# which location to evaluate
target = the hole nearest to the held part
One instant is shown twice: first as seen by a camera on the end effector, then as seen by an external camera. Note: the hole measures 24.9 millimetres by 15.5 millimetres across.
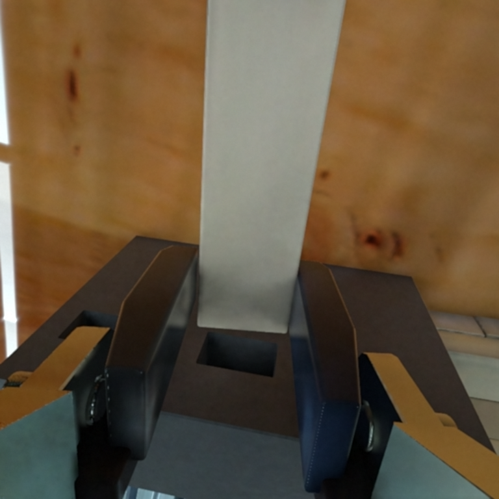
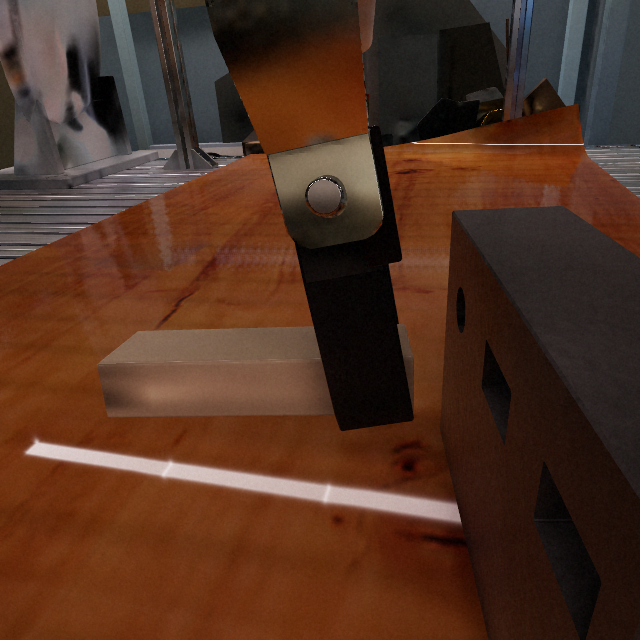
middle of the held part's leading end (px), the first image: [242, 314]
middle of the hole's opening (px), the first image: [238, 353]
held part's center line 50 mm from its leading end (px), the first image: [261, 132]
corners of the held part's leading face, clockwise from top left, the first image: [203, 295], [283, 302], [287, 334], [196, 327]
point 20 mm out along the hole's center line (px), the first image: [243, 303]
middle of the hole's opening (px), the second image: [494, 389]
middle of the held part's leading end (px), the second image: [409, 366]
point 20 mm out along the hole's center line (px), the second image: [414, 390]
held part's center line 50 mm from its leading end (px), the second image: [215, 369]
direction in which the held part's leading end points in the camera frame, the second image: [1.00, -0.03, -0.09]
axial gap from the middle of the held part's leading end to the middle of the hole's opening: 21.4 mm
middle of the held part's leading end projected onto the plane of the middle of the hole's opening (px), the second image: [496, 364]
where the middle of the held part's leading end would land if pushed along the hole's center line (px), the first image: [237, 368]
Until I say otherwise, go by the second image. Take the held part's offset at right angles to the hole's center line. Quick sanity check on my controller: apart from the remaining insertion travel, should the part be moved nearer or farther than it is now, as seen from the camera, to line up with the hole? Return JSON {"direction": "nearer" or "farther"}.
{"direction": "farther"}
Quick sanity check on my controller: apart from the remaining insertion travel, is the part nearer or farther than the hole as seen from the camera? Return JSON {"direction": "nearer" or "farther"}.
{"direction": "nearer"}
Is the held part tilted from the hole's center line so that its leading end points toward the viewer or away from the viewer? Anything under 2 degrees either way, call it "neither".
neither
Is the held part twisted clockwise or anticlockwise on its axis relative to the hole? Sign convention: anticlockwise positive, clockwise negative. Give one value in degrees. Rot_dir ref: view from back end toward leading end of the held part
8
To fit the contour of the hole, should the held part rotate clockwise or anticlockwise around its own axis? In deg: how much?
clockwise, 8 degrees
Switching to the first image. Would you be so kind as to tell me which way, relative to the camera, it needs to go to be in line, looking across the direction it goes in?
Away from the camera
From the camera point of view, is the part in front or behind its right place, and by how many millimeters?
In front, 6.9 mm
